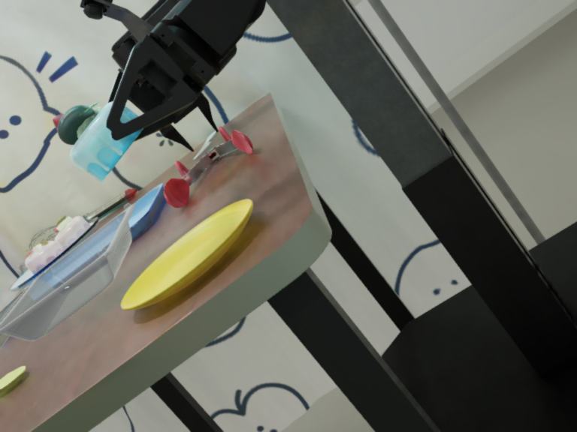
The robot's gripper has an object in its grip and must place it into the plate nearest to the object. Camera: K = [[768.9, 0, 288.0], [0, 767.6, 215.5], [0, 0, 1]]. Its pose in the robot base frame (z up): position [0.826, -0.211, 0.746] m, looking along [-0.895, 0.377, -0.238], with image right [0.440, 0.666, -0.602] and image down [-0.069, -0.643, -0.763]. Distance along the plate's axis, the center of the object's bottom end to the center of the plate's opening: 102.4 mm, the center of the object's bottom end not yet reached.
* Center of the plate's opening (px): (186, 251)
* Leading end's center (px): (123, 152)
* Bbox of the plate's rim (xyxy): [122, 200, 249, 307]
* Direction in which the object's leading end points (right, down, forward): [0.77, 0.60, 0.24]
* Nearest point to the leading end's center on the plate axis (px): (111, 163)
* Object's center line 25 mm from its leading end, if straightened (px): (105, 130)
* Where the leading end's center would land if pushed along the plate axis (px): (196, 239)
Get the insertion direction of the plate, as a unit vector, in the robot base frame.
[0.00, 0.00, -1.00]
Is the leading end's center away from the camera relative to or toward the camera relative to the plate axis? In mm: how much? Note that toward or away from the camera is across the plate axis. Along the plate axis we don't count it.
Hard to tell from this view: somewhere between 0.0 mm and 19.0 mm away. I'd look again from closer, or from another side.
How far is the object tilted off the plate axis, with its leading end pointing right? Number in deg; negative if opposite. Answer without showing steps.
13
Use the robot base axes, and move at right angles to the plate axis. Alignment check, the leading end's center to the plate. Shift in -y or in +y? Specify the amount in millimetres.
17.3 mm -y
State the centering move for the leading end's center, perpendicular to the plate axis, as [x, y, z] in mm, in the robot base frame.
[9.8, -17.3, 0.0]
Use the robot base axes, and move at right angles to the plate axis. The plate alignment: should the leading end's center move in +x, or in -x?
+x
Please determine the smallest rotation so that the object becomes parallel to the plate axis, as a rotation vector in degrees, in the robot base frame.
[-13, 5, 0]
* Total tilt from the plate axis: 13 degrees
